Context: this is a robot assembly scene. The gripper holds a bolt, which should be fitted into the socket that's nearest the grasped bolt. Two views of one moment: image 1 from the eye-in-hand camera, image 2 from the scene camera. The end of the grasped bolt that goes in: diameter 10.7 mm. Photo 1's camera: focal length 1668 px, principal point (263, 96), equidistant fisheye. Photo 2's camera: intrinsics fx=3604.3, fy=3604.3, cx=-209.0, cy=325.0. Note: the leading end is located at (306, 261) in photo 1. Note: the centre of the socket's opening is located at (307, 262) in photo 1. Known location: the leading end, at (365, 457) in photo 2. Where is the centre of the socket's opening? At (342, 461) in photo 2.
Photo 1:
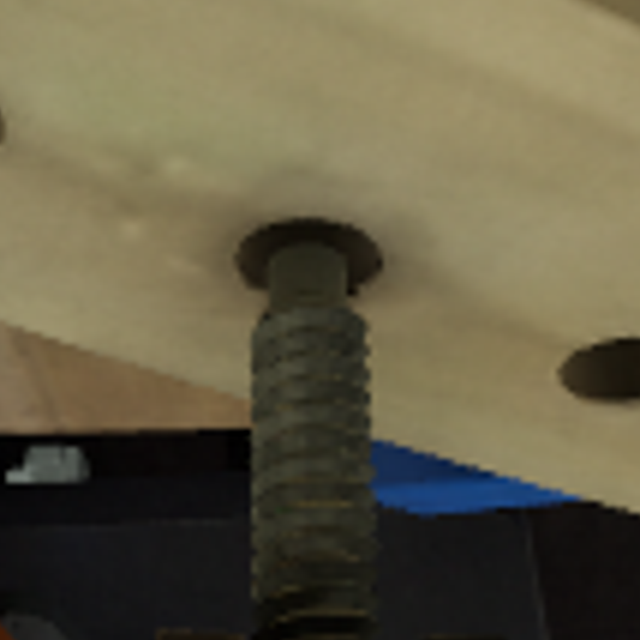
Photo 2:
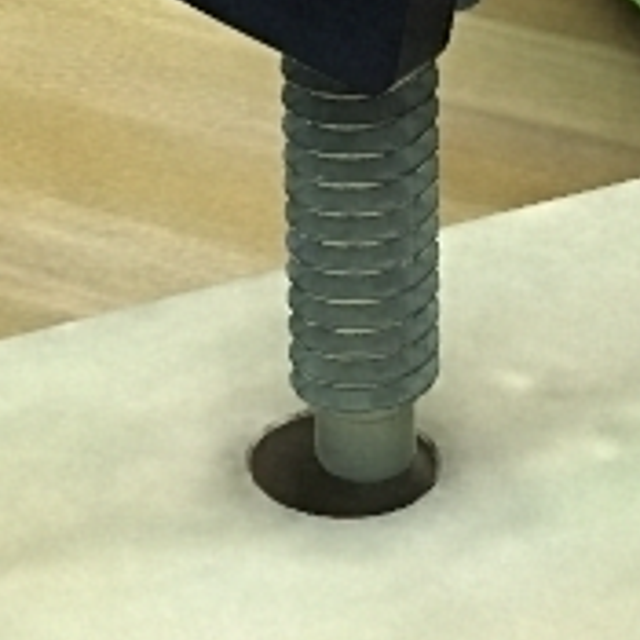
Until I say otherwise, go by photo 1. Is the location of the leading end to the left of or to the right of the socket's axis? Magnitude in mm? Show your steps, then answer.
Leading end at (306, 261), socket at (307, 262)
Gap along the axis ≈ 1.1 mm
Pushed straight in, it lands at (306, 251)
Its miss has a component of 0.6 px to the left
Scale that way ≈ 10.41 px/mm
Offset = 0.6 / 10.41 = 0.1 mm
Answer: left, 0.1 mm
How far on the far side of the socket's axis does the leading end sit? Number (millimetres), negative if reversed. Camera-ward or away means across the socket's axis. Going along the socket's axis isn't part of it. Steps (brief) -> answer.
Photo 1: leading end at (306, 261), socket at (307, 262)
Photo 2: leading end at (365, 457), socket at (342, 461)
Let g be the gap along the axis, d the offset away from photo 1's camera, and s the offset to the right in photo 1
s ≈ -0.1 mm
In photo 1 it looks -0.1 mm out along the axis: 0.83 g + 0.55 d = -0.1
In photo 2 it looks 1.7 mm across the axis (right is positive): -0.87 d - 0.49 s = 1.7
Solving: g = 1.1 mm, d = -1.9 mm
Answer: -1.9
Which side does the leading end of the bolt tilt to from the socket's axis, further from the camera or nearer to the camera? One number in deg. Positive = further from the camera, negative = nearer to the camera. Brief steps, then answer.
If it were straight, the bolt would be seen about 56° from end-on
It's seen about 58° from end-on
Its back end leans 58 - 56 = 2° further from the camera, so its leading end points nearer to the camera
Answer: -2
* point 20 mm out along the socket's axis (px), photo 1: (307, 448)
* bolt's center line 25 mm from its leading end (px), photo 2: (361, 171)
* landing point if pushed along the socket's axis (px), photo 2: (365, 468)
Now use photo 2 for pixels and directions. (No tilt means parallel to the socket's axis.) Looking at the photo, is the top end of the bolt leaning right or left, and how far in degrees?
Left, 2°
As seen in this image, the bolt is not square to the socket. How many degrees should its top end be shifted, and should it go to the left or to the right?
2 degrees, to the right
